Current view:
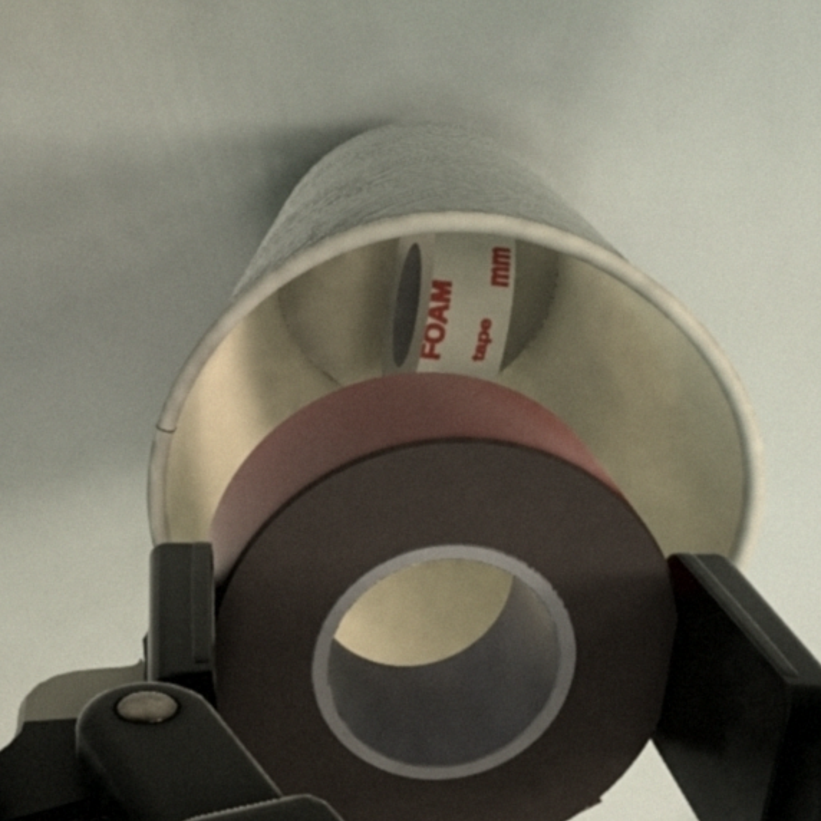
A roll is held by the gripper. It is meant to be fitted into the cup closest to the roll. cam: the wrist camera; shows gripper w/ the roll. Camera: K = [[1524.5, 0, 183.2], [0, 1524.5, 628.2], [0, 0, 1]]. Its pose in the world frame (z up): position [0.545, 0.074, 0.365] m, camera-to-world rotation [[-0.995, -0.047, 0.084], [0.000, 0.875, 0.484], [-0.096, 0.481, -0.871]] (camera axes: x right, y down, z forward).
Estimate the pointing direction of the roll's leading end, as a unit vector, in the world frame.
[0.10, 0.06, -0.99]

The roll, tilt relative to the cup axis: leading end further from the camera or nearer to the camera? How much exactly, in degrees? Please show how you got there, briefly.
If it were straight, the roll would be seen about 27° from end-on
It's seen about 25° from end-on
Its tail end leans 27 - 25 = 2° nearer to the camera, so its leading end points further from the camera
Answer: further, 2 degrees

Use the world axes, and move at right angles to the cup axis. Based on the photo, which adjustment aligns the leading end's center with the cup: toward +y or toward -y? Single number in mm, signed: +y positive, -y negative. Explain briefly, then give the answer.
Move to the right ≈ 5.5 mm, along [-0.99, -0.17, 0.00]
Move further from the camera ≈ 6.5 mm, along [-0.17, 0.99, 0.00]
y: 5.5 × -0.17 + 6.5 × 0.99 = 5.5 mm
Answer: 5.5

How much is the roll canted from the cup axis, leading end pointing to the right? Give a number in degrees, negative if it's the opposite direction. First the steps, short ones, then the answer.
Leading end at (413, 576)
20 mm back along its center line: (437, 646)
If it were straight, that would be at (419, 655)
The difference has a component of 19.4 px to the right
At about 8.83 px/mm, that's 19.4 / 8.83 = 2.2 mm
Its tail end leans asin(2.2 / 20) = 6° that way, so its leading end points to the left
Answer: -6

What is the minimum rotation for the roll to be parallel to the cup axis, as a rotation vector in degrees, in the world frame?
[-4, 6, 0]

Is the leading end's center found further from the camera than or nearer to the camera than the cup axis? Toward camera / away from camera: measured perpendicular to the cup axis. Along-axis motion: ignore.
nearer

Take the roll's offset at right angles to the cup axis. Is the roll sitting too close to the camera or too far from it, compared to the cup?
Too close

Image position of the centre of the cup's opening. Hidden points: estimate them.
(448, 513)

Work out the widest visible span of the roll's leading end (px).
423 px

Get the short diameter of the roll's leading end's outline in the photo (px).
378 px

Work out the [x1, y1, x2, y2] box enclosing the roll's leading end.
[203, 371, 621, 755]

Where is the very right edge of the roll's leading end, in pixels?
(625, 543)

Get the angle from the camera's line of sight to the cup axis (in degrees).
25 degrees

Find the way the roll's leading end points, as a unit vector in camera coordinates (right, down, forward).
[0.00, -0.43, 0.90]

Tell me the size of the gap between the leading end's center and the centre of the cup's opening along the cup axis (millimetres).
31.9 mm

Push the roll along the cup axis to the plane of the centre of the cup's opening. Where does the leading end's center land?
(405, 477)
